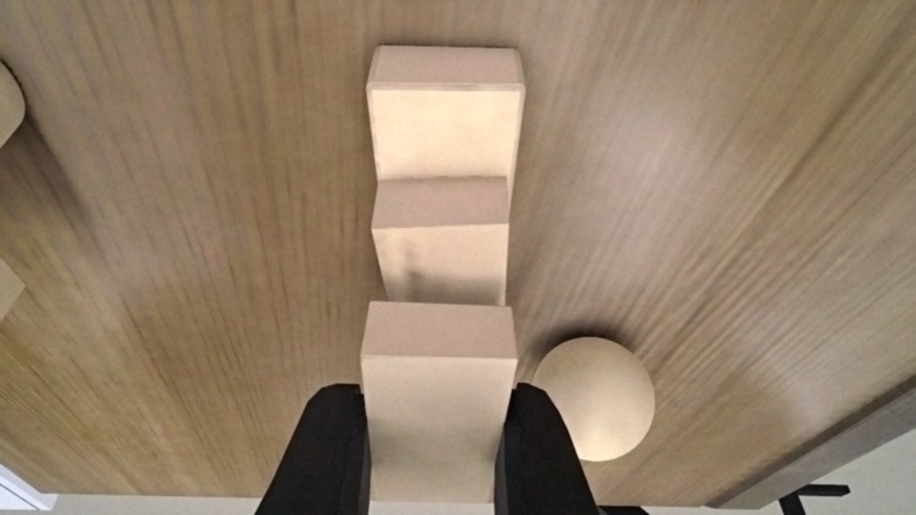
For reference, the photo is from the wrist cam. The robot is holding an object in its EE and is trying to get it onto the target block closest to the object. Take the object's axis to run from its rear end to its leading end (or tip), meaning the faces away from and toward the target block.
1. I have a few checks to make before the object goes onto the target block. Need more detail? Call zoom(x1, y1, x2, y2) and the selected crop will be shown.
zoom(240, 100, 610, 470)
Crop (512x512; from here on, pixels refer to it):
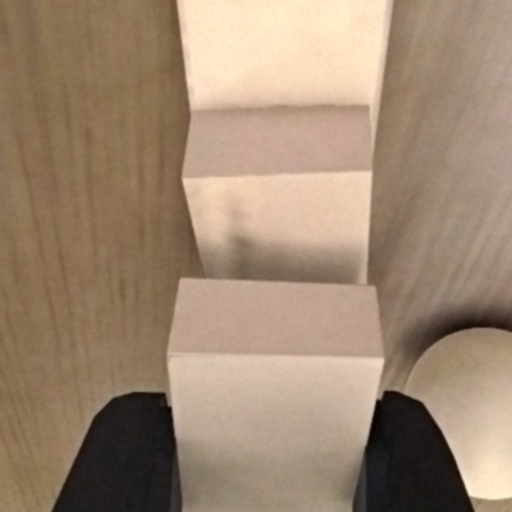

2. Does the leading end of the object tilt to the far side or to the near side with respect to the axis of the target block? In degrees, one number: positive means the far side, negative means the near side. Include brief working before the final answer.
If it were straight, the object would be seen about 64° from end-on
It's seen about 55° from end-on
Its rear end leans 64 - 55 = 9° to the near side, so its leading end points to the far side
Answer: 9

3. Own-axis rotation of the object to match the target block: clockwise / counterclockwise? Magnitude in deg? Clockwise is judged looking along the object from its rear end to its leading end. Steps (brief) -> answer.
Across its leading end, its midline runs from [188, 398] to [354, 402]
Matched to the target block, that would run from [188, 403] to [355, 397]
So it's rolled about 6° clockwise
Answer: Counterclockwise, 6°

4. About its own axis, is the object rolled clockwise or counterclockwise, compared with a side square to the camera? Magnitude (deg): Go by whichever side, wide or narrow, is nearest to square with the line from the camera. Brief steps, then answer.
Across its leading end, its midline runs from [188, 398] to [354, 402]
Square to the camera, that would run from [188, 399] to [355, 401]
So it's rolled about 1° clockwise
Answer: Clockwise, 1°

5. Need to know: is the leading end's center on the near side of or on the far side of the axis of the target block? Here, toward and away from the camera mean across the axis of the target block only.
Far side

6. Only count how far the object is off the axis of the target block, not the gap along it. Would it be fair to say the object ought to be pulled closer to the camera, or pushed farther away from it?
pulled

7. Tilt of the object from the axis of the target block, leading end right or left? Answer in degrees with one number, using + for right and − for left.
0

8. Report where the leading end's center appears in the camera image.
[272, 400]

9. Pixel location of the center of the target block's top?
[286, 292]

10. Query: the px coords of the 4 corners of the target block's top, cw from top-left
[177, 176], [374, 168], [363, 372], [225, 377]

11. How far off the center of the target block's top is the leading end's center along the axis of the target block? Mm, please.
13.9 mm

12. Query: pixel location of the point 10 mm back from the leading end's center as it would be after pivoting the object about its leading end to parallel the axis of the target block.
[271, 454]

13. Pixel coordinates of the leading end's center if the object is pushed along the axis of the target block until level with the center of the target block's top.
[272, 332]

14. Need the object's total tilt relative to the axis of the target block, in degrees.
9°
